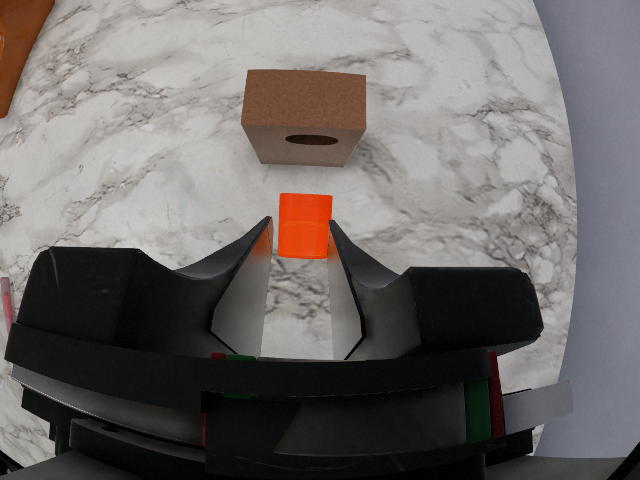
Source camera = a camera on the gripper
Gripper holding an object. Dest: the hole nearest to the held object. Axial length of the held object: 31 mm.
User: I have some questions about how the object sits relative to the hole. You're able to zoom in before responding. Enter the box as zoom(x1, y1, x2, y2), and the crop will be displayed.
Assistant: zoom(200, 80, 430, 310)
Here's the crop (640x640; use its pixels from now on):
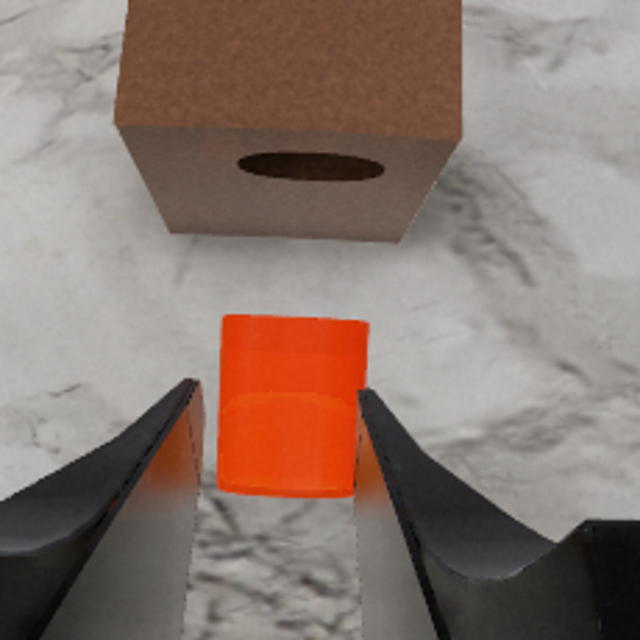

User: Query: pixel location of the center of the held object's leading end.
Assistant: [295, 318]

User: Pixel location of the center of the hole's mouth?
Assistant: [311, 167]

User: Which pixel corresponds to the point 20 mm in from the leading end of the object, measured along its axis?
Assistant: [290, 431]

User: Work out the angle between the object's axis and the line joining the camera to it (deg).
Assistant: 88

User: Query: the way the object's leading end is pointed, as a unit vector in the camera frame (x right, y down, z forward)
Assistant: [0.05, -0.99, -0.11]

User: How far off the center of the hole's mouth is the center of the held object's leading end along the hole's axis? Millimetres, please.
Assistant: 29.8 mm

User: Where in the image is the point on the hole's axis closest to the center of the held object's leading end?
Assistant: [304, 322]

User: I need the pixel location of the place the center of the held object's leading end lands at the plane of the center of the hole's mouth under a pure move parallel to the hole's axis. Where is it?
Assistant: [303, 158]

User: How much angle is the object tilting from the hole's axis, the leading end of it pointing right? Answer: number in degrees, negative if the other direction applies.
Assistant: 0

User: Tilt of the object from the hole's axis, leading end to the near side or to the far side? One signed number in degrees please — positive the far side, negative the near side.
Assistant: -6

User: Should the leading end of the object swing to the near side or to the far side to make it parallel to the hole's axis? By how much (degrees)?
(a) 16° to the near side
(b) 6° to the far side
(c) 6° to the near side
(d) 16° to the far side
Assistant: b

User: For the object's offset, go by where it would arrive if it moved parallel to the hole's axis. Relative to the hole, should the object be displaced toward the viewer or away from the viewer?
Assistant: Away from the viewer

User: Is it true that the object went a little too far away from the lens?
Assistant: No
